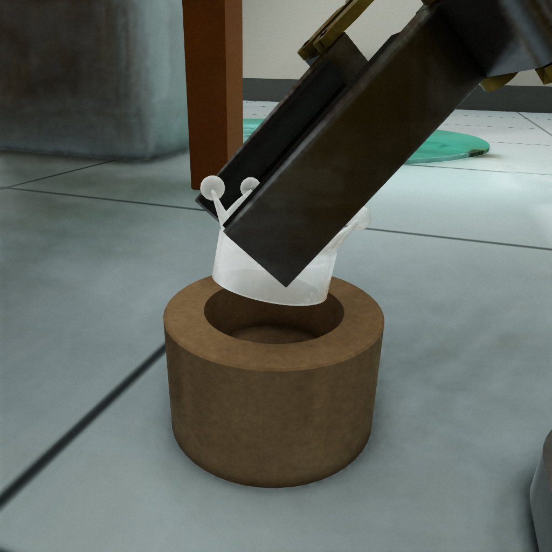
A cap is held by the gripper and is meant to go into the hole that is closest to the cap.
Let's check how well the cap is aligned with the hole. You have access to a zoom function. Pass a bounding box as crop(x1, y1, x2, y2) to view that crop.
crop(170, 160, 470, 460)
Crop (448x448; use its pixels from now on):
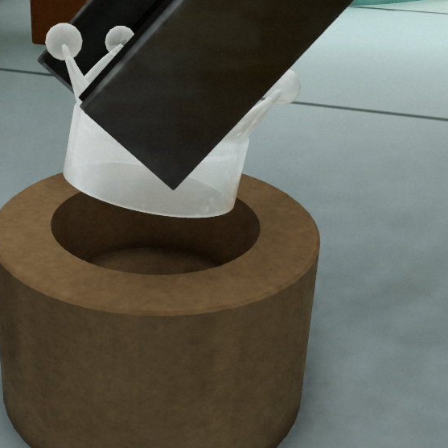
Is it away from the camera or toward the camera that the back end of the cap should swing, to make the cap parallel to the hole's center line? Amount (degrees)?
toward, 8°
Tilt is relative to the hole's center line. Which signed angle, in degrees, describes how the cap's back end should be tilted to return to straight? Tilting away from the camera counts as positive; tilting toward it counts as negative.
-8°
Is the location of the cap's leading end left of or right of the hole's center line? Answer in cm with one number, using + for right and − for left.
-0.16
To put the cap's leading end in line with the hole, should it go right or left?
right
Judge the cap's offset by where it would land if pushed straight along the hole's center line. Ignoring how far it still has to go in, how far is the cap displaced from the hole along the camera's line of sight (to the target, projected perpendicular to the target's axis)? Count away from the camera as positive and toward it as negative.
+6.3 mm
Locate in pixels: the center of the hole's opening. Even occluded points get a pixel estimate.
(155, 220)
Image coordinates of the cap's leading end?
(149, 187)
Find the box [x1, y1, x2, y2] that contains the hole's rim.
[50, 178, 260, 274]
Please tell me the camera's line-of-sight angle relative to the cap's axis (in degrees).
74°
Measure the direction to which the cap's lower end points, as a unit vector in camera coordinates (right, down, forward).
[-0.19, 0.95, 0.25]
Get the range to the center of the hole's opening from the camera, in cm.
15.7 cm
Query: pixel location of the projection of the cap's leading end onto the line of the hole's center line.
(156, 199)
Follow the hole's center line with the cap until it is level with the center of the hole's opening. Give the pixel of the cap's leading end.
(148, 207)
